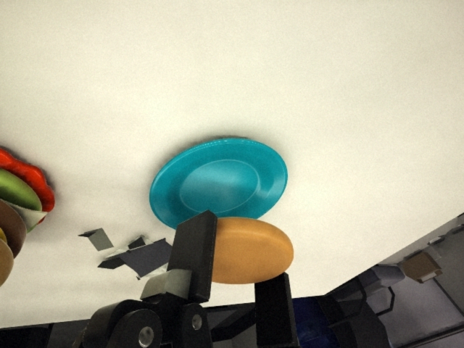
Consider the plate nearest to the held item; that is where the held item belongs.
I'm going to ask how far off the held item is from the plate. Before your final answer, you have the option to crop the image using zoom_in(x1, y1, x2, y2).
zoom_in(100, 80, 360, 340)
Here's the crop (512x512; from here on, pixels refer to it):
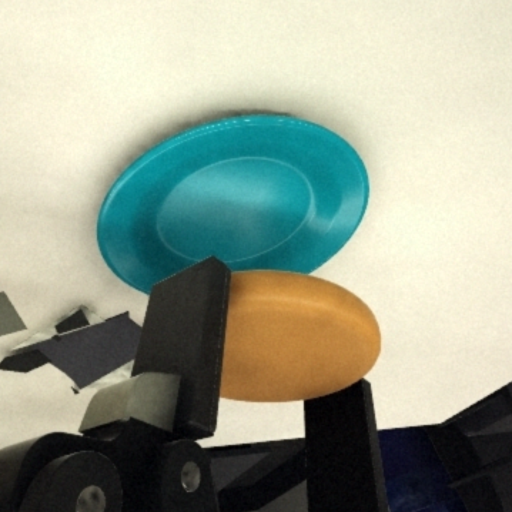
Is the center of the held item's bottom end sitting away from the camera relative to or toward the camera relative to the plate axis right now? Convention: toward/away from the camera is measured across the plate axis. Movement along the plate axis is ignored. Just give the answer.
Toward
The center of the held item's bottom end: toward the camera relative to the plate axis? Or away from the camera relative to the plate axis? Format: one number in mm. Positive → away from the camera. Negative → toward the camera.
-4
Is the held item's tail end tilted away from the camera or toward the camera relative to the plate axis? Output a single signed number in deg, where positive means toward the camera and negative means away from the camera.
3.6
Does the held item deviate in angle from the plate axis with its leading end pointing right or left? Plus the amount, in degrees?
14.1° right
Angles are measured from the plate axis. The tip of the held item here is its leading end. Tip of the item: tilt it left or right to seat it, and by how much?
Left by 14.1°
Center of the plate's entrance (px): (240, 228)
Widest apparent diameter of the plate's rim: 250 px
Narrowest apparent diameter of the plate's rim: 156 px
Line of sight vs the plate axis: 51.8°
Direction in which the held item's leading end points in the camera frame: [0.02, -0.70, 0.72]
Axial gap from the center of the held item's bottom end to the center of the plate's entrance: 42 mm
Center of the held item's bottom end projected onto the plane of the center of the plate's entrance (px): (236, 222)
